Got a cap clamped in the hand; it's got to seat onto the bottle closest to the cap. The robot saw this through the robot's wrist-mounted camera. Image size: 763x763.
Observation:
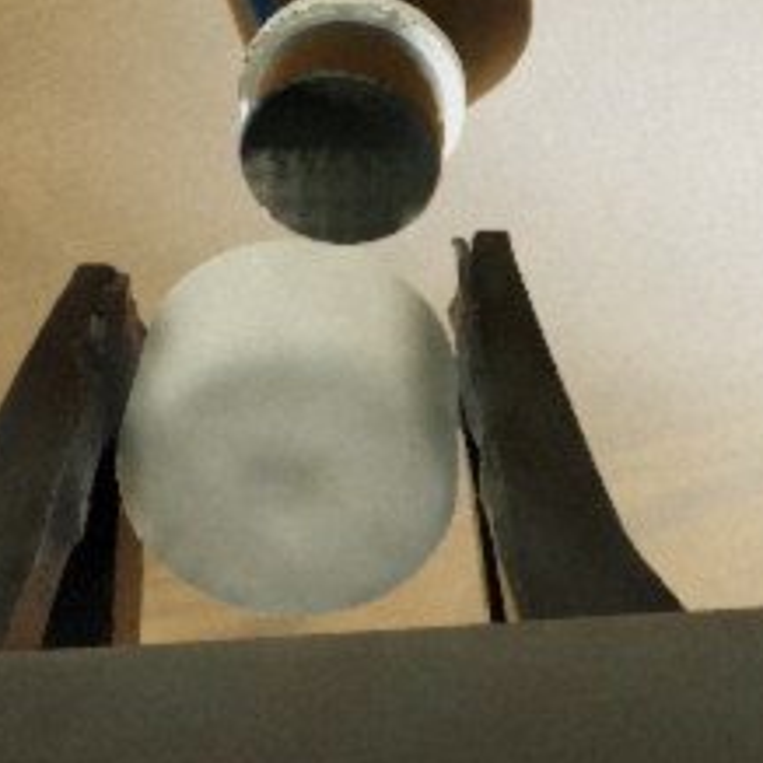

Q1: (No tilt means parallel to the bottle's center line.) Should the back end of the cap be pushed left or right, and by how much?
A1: Left, 2°
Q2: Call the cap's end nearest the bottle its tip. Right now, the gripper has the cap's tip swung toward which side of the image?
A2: Left
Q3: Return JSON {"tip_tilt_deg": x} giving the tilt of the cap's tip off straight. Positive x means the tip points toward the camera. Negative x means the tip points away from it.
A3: {"tip_tilt_deg": -5}
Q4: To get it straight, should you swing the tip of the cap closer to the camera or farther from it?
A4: closer
